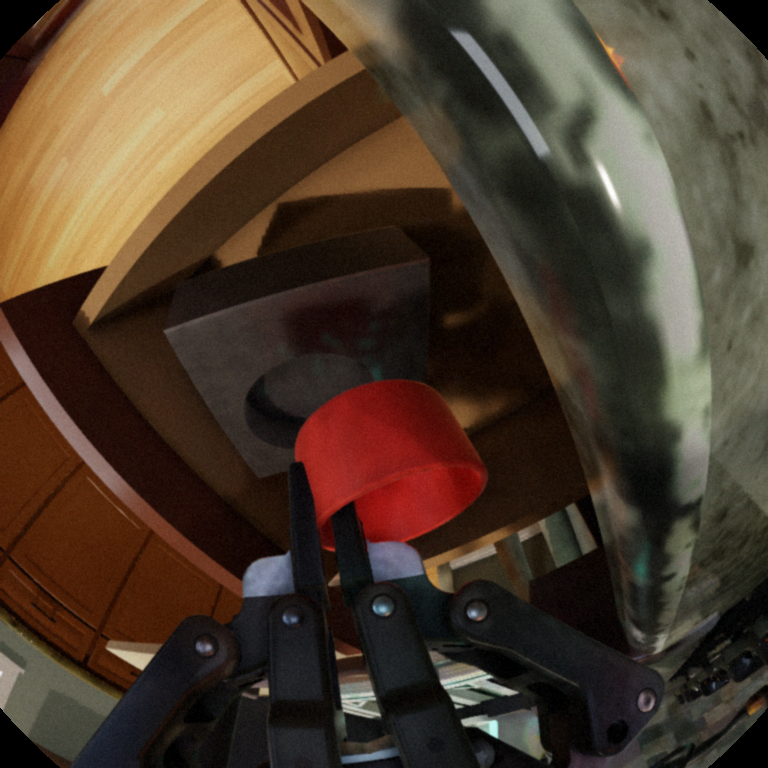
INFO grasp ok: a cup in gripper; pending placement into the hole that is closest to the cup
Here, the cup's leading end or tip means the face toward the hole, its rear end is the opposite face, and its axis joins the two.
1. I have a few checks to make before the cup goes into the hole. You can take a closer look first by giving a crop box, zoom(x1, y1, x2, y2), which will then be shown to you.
zoom(100, 190, 540, 630)
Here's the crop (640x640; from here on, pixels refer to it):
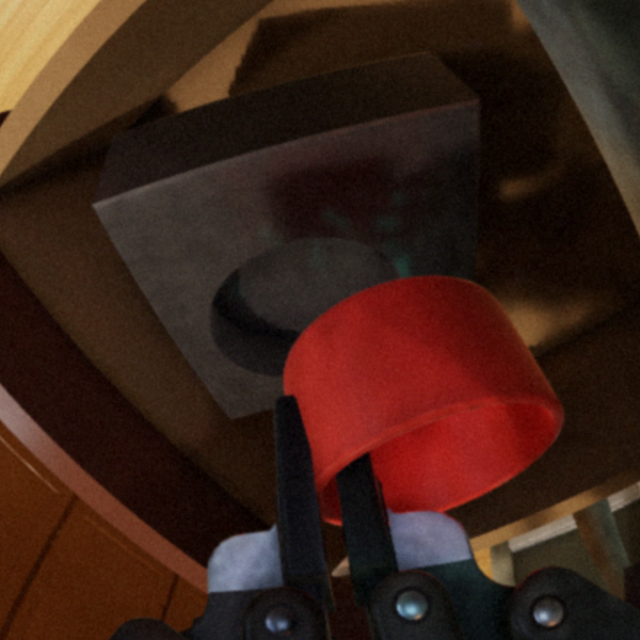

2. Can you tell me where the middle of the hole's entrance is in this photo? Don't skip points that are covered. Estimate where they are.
(309, 317)

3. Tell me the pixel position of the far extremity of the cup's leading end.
(405, 404)

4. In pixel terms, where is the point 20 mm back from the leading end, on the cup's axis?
(424, 427)

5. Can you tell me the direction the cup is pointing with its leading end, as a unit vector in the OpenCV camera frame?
[-0.32, -0.69, 0.65]

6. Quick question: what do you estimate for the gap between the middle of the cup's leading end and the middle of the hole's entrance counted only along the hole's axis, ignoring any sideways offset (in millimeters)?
30.8

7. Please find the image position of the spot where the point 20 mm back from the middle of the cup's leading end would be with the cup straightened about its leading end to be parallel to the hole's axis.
(424, 427)

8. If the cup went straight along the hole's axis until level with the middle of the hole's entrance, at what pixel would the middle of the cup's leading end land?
(360, 262)

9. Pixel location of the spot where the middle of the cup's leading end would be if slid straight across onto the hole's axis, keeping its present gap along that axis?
(333, 407)

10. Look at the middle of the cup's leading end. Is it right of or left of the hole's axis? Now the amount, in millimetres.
17.8 mm right

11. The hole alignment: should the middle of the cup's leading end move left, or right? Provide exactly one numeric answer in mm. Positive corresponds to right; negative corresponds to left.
-17.8

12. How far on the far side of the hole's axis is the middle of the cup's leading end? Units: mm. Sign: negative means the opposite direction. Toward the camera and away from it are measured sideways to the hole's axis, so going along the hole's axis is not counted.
-14.8

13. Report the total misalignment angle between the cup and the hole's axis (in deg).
0.3
